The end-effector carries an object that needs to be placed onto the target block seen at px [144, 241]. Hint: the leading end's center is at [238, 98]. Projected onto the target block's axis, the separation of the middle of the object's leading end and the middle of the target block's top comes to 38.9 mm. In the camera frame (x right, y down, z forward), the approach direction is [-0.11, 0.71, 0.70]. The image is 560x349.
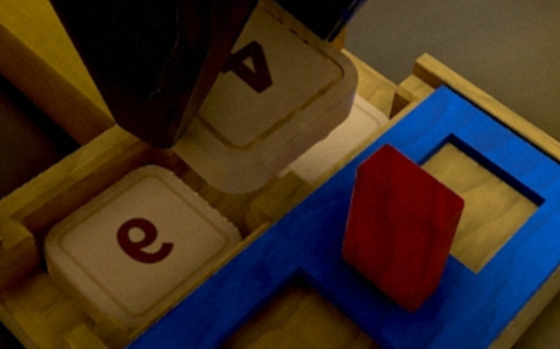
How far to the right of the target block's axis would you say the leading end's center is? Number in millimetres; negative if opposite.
+15.8
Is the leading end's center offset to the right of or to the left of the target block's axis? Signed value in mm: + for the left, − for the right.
-15.8
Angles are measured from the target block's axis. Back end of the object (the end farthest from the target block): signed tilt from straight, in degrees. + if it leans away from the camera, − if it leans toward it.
-3.6°
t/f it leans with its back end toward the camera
true
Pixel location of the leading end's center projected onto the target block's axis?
[133, 96]
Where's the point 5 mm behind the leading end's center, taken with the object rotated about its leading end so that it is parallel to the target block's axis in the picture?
[239, 76]
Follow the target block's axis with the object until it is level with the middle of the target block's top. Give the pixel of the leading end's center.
[233, 241]
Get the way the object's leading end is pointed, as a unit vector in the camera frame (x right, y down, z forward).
[-0.16, 0.66, 0.73]
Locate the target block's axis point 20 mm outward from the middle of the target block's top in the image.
[139, 172]
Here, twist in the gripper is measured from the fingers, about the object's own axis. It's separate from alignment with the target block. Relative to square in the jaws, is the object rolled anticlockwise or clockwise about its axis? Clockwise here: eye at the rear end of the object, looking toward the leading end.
anticlockwise
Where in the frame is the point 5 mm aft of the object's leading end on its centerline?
[240, 77]
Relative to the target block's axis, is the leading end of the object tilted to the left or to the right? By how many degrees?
left, 2.2°
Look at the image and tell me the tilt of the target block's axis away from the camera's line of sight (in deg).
33.8°
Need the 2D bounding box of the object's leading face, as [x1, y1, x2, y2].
[105, 5, 366, 209]
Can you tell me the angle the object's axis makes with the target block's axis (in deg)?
4.3°
